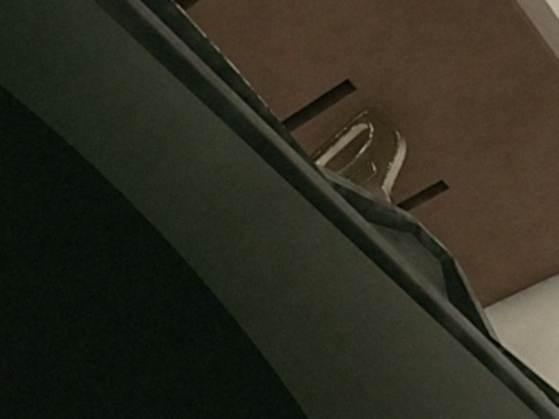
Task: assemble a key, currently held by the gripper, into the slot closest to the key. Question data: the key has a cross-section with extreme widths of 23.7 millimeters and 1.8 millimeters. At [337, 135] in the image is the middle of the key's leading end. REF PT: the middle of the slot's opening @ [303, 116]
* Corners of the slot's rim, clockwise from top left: [251, 141], [347, 78], [357, 89], [261, 150]
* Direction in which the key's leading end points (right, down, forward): [-0.18, -0.65, 0.74]
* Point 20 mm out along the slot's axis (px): [305, 180]
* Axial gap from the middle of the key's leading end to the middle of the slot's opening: 9.2 mm
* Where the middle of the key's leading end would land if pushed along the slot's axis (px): [335, 106]
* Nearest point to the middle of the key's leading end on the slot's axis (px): [303, 144]
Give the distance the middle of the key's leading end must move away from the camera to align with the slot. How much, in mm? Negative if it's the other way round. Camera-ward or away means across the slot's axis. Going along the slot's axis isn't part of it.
1.8
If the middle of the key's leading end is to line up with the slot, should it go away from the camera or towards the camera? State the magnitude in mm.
1.8 mm away
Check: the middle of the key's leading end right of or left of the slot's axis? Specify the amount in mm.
6.7 mm right
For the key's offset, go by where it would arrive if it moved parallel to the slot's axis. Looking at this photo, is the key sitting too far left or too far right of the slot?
It's sitting too far right.
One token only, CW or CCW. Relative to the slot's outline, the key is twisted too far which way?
CCW
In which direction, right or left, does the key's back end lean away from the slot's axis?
Right
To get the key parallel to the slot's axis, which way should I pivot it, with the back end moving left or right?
Left
